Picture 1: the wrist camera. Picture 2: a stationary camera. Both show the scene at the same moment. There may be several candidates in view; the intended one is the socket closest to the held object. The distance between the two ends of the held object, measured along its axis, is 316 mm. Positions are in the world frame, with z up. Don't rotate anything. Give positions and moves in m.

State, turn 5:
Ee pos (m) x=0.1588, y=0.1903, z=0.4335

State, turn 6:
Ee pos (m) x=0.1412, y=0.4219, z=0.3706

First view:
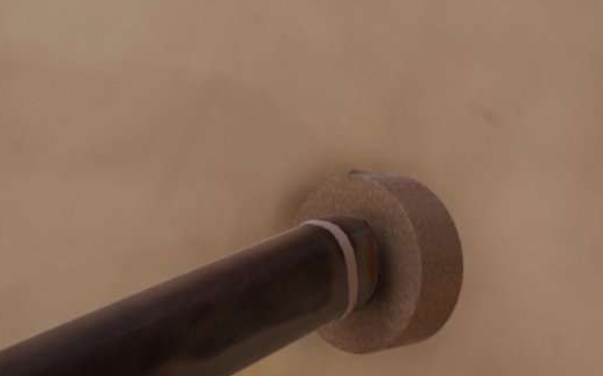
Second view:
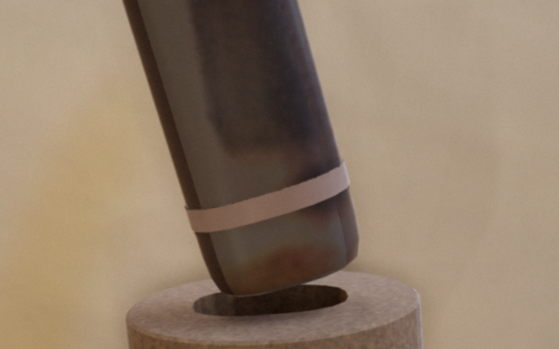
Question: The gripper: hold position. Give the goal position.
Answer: x=0.1412, y=0.4219, z=0.3706
